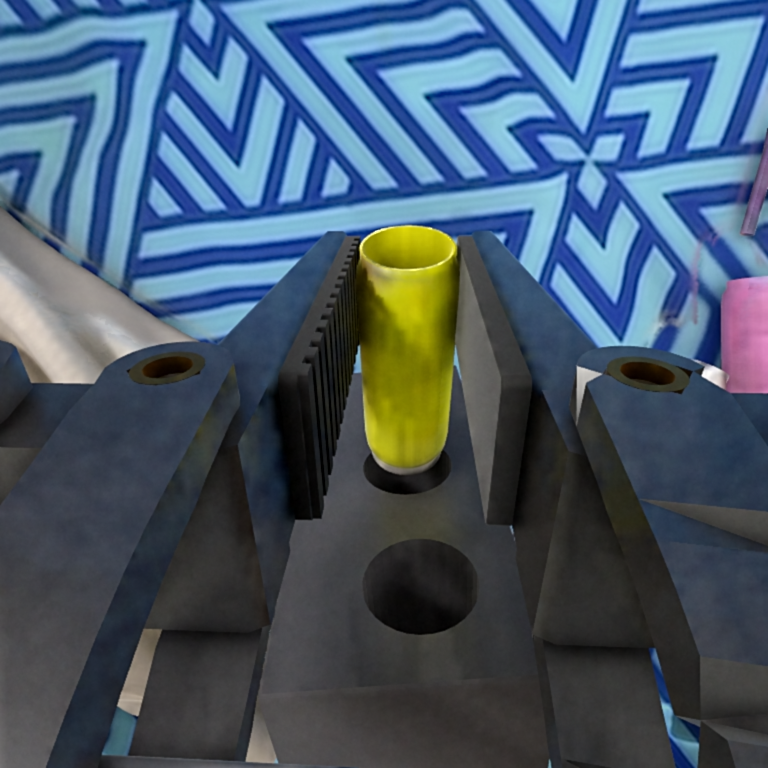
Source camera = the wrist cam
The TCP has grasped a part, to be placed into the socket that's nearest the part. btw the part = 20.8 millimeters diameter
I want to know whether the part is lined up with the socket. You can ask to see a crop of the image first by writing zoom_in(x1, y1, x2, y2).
zoom_in(160, 140, 590, 570)
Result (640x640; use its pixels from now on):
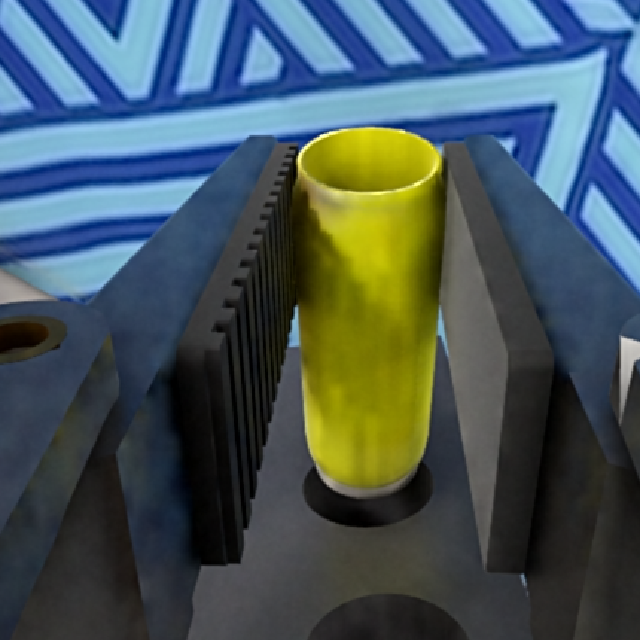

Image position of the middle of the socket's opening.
(367, 483)

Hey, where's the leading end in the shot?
(366, 457)

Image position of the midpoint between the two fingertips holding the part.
(369, 215)

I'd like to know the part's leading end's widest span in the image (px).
104

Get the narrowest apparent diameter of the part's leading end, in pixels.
79

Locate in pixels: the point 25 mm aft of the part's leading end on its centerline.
(367, 350)

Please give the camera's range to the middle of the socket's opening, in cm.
14.0 cm

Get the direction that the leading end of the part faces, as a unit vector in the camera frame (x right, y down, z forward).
[0.02, 0.74, 0.67]

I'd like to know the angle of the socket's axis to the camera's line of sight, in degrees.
52

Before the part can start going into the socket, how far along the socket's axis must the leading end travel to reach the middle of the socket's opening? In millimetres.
5.6 mm

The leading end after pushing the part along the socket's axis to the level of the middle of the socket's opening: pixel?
(368, 482)

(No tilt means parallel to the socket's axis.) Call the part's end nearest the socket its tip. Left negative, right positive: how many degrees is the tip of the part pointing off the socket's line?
-3°

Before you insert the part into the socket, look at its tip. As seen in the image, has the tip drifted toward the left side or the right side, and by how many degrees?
The left side, 3 degrees

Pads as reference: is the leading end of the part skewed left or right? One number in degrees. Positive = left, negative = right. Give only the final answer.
0

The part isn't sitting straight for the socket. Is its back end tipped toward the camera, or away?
Toward

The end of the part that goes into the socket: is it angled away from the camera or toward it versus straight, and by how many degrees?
Away from the camera, 14°

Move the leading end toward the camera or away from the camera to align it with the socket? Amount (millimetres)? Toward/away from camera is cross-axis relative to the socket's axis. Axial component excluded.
0.3 mm toward

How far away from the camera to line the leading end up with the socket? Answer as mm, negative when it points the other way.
-0.3

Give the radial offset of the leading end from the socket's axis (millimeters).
0.3
